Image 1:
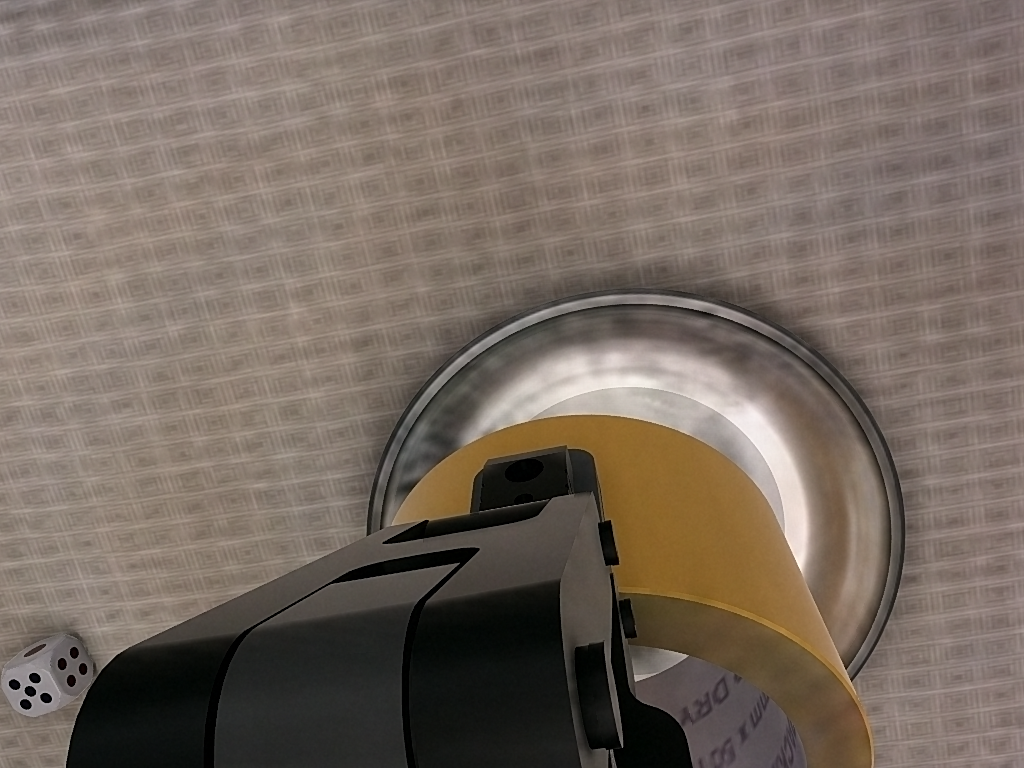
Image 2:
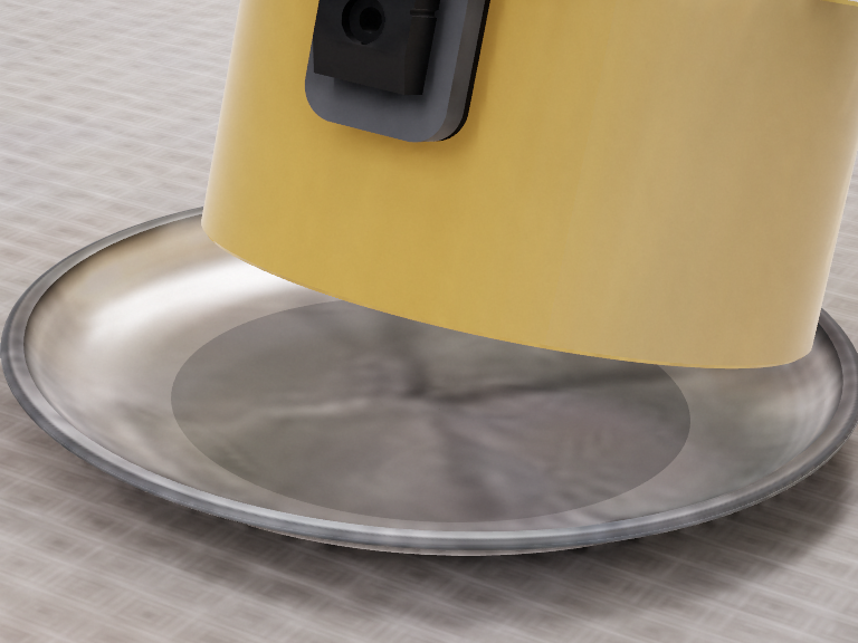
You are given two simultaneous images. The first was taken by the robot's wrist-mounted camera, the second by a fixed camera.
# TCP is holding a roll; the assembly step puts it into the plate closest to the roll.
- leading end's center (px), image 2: (505, 280)

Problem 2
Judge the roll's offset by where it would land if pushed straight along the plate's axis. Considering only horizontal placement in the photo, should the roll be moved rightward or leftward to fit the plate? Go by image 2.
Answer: It should be moved leftward.

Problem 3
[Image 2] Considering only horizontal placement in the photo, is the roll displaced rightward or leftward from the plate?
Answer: It's displaced rightward.
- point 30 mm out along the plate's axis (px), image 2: (444, 160)
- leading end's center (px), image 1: (581, 584)
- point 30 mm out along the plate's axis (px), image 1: (642, 617)
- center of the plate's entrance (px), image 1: (630, 556)
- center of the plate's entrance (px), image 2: (434, 334)
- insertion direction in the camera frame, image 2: [-0.05, 0.92, 0.40]
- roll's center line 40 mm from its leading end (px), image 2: (557, 30)
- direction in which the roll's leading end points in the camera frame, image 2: [-0.19, 0.96, 0.19]

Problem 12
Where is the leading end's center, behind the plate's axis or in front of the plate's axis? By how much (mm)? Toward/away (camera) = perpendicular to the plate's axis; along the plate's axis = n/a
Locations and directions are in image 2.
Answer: in front, 7.2 mm

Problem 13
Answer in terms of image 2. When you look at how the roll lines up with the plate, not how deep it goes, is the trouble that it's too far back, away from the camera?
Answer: No

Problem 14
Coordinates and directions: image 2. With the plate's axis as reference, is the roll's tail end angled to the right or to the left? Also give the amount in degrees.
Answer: right, 8°

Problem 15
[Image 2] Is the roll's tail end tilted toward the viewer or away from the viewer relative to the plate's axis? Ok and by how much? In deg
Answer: away, 12°

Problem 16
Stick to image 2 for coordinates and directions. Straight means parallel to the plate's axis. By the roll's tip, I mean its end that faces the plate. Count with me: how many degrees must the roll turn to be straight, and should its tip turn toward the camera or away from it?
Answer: 12 degrees, away from the camera.
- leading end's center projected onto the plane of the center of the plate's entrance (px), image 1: (580, 560)
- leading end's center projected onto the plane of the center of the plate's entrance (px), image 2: (500, 356)
